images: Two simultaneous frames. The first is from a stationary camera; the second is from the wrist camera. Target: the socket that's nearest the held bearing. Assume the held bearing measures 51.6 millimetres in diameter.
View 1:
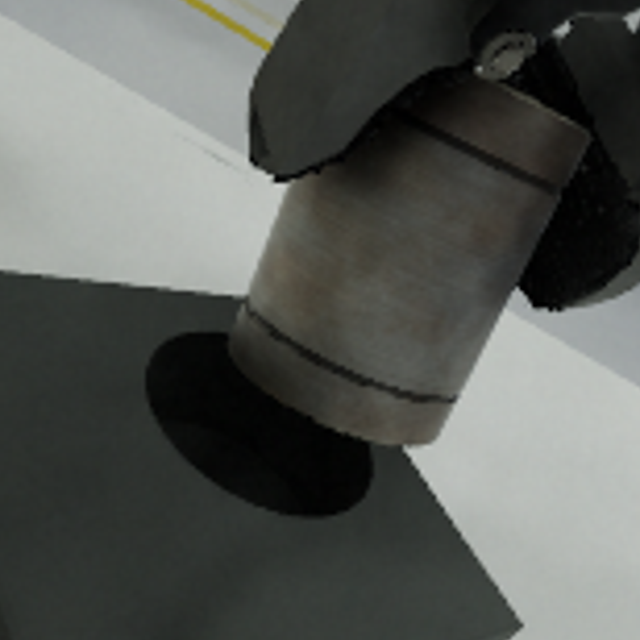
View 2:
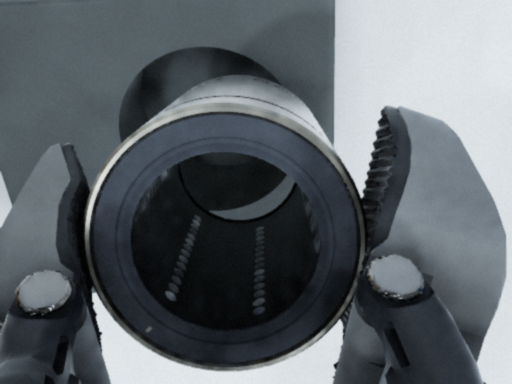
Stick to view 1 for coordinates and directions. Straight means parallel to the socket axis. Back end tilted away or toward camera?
away
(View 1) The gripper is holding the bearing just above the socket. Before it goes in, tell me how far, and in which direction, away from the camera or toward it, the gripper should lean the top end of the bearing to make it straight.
13 degrees, toward the camera
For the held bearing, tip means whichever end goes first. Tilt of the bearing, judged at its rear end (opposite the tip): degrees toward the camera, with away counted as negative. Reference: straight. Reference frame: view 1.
-13°
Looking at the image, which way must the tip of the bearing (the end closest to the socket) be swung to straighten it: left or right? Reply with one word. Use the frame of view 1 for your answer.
left
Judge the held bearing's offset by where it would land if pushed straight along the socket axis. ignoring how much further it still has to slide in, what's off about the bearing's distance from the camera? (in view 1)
it's too far
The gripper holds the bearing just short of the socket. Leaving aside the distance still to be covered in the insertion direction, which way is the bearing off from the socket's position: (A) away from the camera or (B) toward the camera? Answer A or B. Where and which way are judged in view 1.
A
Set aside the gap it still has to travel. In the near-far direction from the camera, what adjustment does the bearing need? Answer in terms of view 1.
Move it nearer the camera.
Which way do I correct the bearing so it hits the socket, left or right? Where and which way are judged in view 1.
left
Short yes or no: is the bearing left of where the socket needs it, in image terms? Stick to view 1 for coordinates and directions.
No
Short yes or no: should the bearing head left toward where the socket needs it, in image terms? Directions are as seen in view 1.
Yes
